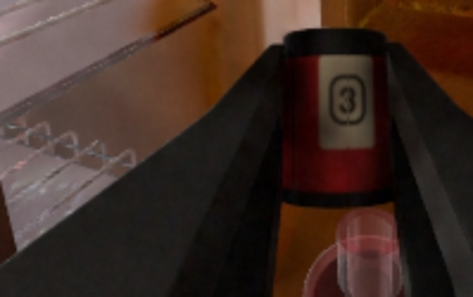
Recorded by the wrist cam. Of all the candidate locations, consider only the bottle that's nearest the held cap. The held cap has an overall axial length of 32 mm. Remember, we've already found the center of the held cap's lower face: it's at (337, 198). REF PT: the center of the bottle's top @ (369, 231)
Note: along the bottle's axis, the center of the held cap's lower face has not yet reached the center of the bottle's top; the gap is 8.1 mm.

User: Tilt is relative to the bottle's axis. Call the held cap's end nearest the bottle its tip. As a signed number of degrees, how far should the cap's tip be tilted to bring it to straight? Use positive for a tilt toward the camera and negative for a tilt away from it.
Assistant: -33°

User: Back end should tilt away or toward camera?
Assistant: toward

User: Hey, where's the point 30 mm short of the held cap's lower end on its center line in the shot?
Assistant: (335, 42)

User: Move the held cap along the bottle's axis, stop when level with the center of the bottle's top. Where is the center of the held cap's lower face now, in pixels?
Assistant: (338, 233)
